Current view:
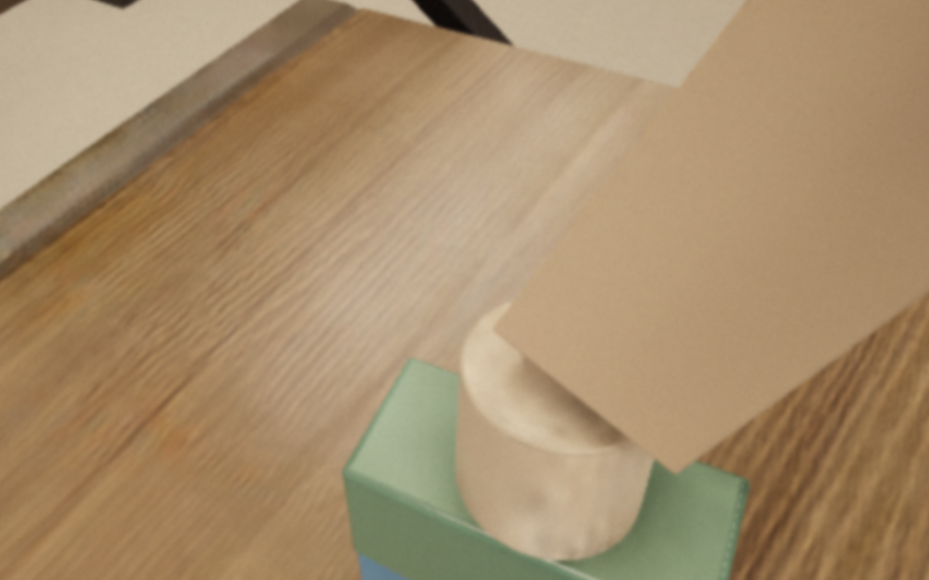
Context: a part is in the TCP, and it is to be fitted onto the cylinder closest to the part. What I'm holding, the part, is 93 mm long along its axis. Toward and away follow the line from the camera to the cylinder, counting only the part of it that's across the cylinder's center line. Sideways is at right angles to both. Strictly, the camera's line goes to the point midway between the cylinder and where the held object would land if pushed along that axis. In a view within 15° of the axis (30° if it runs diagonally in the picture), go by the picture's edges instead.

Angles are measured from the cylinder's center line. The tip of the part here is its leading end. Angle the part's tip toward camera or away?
toward
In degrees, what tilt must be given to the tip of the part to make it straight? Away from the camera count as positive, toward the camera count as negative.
-3°
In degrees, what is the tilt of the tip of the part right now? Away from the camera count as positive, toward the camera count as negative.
+3°
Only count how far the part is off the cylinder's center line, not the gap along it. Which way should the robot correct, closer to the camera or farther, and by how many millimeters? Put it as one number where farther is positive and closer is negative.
+3.8 mm
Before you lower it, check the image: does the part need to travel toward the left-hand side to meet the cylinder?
Yes
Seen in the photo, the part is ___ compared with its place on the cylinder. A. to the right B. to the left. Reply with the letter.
A
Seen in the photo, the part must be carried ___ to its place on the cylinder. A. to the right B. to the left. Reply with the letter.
B
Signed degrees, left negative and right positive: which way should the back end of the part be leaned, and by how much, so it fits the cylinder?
-20°
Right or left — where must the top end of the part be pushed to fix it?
It must be pushed to the left.
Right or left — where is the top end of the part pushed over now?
It is pushed over to the right.
